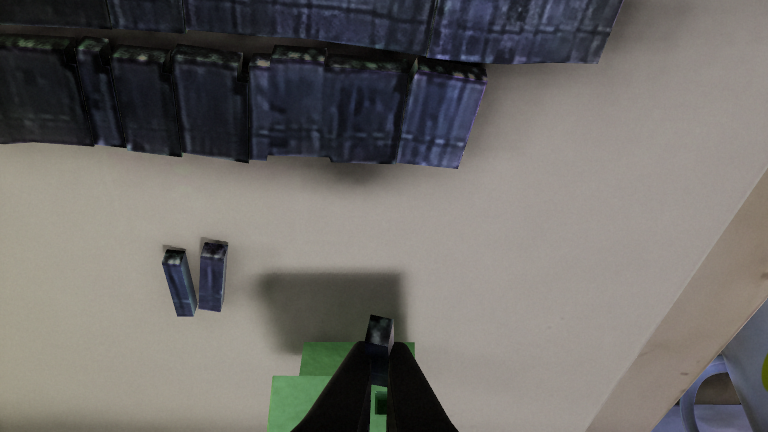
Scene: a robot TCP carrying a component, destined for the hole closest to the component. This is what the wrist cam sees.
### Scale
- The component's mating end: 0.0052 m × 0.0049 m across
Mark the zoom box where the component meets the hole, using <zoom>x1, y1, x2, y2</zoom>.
<zoom>340, 300, 470, 430</zoom>
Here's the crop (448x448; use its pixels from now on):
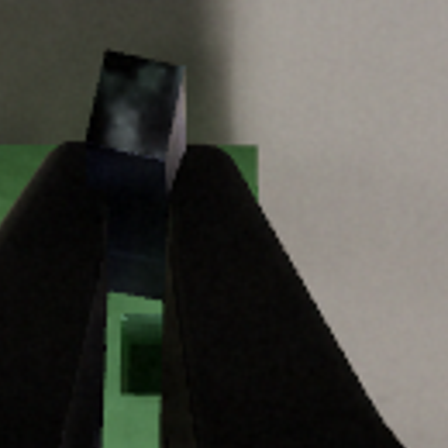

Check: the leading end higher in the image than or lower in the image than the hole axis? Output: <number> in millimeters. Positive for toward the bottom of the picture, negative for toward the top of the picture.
-0.4

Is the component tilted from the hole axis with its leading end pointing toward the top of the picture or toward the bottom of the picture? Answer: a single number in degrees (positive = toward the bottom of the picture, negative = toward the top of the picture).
+5

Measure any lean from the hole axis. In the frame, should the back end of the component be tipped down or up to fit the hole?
down

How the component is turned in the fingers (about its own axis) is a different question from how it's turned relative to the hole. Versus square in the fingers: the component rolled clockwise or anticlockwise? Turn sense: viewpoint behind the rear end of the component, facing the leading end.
Clockwise

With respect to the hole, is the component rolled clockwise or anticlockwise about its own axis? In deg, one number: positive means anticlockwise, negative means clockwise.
-10
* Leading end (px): (138, 254)
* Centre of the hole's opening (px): (161, 354)
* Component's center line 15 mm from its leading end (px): (120, 161)
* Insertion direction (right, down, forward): [0.04, 0.47, 0.88]
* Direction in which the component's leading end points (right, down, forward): [0.06, 0.55, 0.83]
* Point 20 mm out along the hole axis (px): (149, 293)
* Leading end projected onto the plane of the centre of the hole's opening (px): (157, 348)
